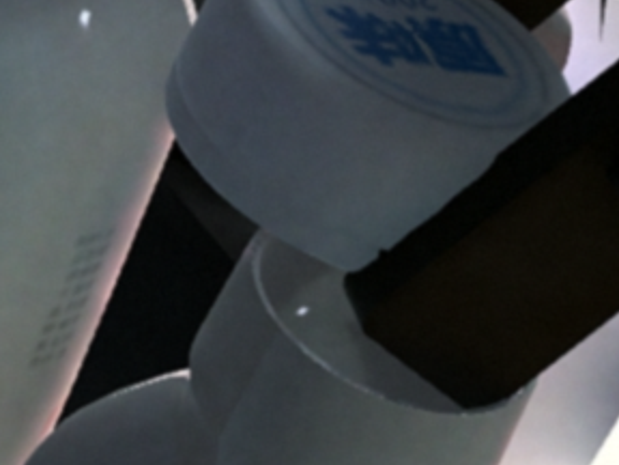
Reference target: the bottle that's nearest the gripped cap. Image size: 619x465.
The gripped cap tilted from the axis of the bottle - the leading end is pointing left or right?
Left
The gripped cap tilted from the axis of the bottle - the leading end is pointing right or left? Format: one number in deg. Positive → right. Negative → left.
-2
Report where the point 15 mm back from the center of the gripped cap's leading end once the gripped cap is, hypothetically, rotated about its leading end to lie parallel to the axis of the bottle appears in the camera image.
[399, 45]
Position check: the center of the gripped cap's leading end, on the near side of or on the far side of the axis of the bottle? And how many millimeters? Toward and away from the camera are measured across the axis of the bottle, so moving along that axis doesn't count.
Far side, 7.3 mm
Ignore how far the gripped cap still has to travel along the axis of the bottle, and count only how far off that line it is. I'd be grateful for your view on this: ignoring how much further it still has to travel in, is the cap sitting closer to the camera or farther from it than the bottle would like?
farther
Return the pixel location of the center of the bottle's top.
[396, 309]
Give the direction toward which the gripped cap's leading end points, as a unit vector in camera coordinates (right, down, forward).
[-0.45, 0.74, 0.50]
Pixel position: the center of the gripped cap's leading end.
[341, 162]
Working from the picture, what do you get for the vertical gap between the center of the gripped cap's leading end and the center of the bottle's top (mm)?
8.5 mm
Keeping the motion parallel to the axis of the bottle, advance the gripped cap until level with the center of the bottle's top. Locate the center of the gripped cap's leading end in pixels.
[311, 225]
